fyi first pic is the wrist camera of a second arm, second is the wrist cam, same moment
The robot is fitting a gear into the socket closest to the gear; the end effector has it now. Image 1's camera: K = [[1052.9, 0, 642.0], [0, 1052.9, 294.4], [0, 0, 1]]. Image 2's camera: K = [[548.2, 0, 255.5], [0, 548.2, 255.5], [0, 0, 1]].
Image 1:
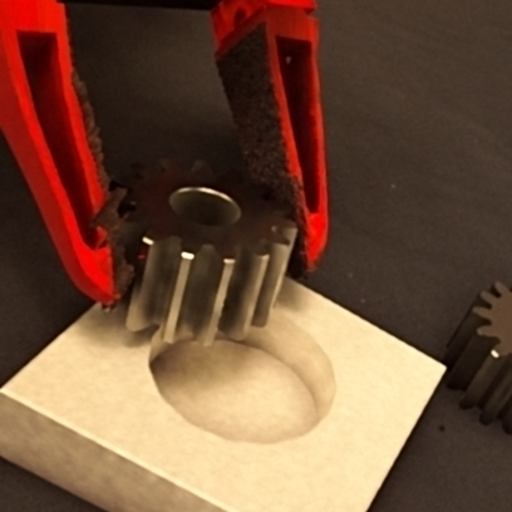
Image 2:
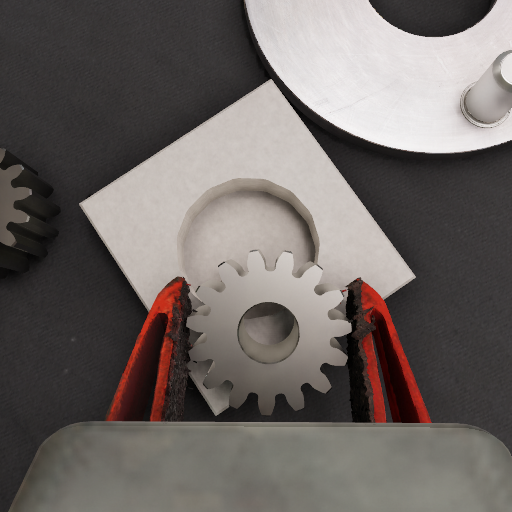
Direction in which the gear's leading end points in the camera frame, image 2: [0.03, -0.02, 1.00]
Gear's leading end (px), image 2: [269, 319]
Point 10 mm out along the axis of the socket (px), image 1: [258, 343]
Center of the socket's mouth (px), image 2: [247, 246]
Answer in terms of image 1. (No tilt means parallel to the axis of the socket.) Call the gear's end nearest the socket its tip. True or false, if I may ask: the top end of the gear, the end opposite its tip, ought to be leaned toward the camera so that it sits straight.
True
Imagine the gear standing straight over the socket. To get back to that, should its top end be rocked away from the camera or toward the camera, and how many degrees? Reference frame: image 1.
Toward the camera, 7 degrees.
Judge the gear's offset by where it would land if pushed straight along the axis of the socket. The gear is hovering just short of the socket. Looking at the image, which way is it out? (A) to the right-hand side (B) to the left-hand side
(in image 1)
B
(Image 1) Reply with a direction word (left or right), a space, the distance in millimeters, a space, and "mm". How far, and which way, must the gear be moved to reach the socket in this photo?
right 20 mm
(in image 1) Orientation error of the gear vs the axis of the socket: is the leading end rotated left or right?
Right
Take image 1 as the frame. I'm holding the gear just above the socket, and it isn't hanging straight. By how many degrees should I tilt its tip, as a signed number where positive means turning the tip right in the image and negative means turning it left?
-6°
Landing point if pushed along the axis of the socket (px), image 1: [179, 306]
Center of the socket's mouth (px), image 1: [246, 369]
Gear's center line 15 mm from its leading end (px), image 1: [197, 242]
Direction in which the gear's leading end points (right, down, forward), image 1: [-0.40, 0.78, 0.48]
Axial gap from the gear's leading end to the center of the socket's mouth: 6 mm
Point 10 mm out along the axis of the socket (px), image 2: [246, 241]
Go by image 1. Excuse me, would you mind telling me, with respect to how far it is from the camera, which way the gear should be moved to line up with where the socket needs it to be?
Nearer the camera
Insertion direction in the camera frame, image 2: [0.02, 0.15, 0.99]
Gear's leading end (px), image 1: [185, 291]
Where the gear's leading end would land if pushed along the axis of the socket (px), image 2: [268, 320]
